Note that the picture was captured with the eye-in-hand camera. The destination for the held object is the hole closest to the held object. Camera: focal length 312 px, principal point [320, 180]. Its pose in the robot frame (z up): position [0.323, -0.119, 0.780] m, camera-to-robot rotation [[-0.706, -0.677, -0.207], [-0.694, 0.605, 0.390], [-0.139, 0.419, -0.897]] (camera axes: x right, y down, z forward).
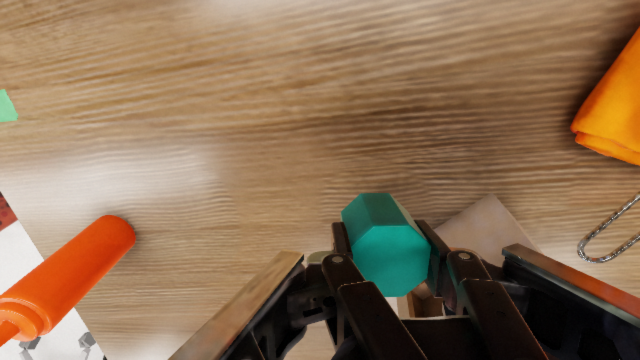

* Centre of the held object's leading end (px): [404, 262]
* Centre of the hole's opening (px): [445, 303]
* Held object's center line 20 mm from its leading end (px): [378, 239]
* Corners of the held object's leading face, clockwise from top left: [382, 253], [406, 233], [431, 275], [401, 299]
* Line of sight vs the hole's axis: 49°
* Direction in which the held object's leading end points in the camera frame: [0.71, 0.66, 0.23]
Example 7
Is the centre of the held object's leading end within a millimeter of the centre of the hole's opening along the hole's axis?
No
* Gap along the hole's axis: 33 mm
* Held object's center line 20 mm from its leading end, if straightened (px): [378, 238]
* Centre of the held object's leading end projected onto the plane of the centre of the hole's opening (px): [443, 300]
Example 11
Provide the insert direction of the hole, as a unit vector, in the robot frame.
[-1.00, 0.00, 0.00]
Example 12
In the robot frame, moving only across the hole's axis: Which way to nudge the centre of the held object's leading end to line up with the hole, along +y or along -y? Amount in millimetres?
1 mm -y
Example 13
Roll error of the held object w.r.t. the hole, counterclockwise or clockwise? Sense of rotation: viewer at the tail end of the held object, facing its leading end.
Counterclockwise
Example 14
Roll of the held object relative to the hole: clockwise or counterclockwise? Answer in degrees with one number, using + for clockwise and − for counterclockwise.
-11
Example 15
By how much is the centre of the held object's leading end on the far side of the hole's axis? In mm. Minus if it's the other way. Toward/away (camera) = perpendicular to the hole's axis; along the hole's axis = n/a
2
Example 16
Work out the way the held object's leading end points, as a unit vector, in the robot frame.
[-1.00, 0.00, -0.03]
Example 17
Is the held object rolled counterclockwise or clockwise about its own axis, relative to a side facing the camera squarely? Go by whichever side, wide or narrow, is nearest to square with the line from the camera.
Clockwise
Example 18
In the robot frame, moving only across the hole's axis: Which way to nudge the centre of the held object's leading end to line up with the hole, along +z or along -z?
+z
